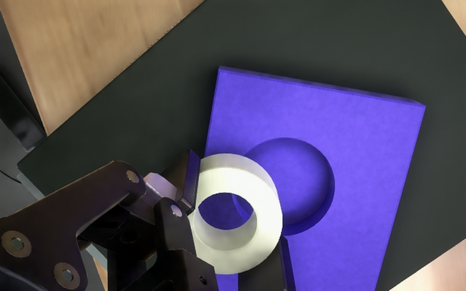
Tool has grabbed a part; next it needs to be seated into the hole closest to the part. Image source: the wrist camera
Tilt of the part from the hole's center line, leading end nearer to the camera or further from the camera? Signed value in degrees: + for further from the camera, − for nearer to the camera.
0
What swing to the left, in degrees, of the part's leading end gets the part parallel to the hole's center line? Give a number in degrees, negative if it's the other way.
0
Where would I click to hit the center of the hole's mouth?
x=283, y=188
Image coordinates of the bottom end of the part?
x=226, y=203
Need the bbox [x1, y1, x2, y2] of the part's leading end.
[173, 152, 278, 251]
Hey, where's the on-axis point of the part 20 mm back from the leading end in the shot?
x=224, y=223
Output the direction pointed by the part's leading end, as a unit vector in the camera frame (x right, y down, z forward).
[0.01, -0.25, 0.97]
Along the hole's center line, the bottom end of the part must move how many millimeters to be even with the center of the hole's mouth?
14.0 mm
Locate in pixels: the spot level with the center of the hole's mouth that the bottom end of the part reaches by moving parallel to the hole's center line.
x=226, y=191
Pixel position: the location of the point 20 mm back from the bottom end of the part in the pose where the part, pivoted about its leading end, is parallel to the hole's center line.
x=224, y=222
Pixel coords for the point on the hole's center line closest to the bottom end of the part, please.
x=286, y=199
